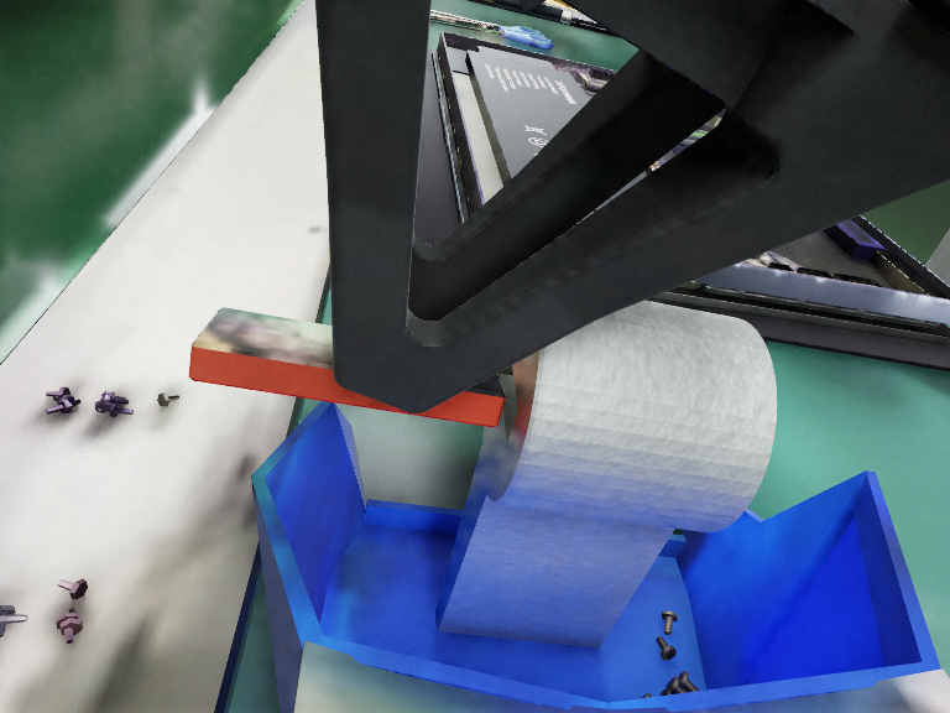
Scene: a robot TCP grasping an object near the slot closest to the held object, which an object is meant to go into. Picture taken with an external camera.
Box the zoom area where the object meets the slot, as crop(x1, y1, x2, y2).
crop(100, 180, 620, 700)
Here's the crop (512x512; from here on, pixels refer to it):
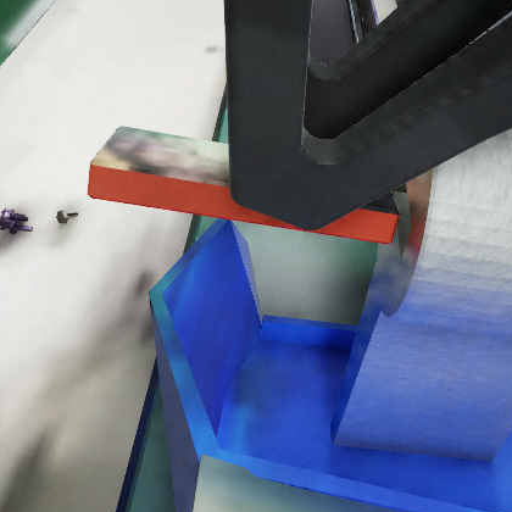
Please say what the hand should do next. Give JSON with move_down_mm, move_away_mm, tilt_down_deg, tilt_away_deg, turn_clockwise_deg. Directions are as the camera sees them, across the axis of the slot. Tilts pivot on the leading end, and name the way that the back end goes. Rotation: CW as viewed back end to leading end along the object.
{"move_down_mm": -0.2, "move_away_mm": -0.1, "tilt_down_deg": 0, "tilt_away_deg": 2, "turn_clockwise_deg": 15}
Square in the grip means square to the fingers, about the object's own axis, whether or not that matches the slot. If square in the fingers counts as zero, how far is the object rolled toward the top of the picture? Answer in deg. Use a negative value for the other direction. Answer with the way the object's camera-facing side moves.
17
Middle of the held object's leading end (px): [389, 206]
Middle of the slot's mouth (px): [401, 206]
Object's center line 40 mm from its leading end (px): [148, 166]
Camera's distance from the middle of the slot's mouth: 11.7 cm
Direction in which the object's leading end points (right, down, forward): [0.97, 0.17, 0.18]
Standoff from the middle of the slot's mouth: 2.2 mm
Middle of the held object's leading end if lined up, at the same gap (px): [389, 204]
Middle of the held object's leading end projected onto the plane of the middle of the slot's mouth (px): [401, 208]
